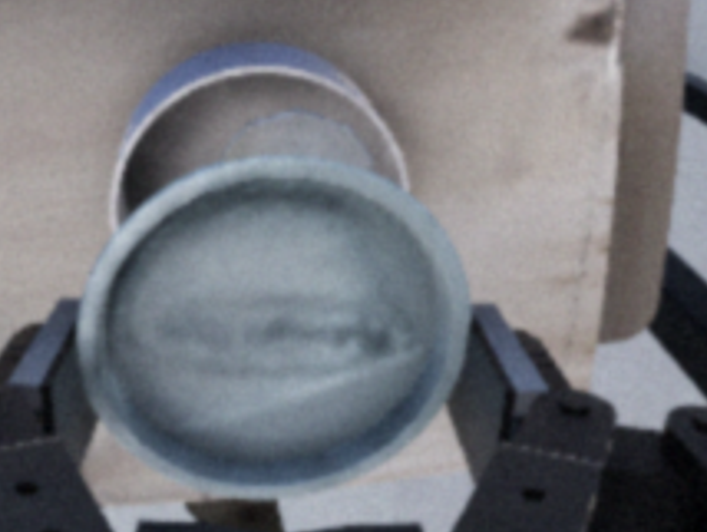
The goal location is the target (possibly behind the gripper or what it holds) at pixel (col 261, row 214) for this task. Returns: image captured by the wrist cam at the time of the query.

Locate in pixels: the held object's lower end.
(273, 323)
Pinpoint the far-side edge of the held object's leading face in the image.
(296, 450)
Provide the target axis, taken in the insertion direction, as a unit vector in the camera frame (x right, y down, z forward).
[-0.06, -0.42, 0.91]
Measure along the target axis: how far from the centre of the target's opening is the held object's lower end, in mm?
34.3 mm
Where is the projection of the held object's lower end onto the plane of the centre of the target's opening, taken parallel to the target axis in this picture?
(258, 239)
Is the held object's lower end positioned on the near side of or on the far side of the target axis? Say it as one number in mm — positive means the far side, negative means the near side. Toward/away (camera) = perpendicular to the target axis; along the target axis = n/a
5.5
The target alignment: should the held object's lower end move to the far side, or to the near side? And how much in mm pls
Near side, 5.5 mm
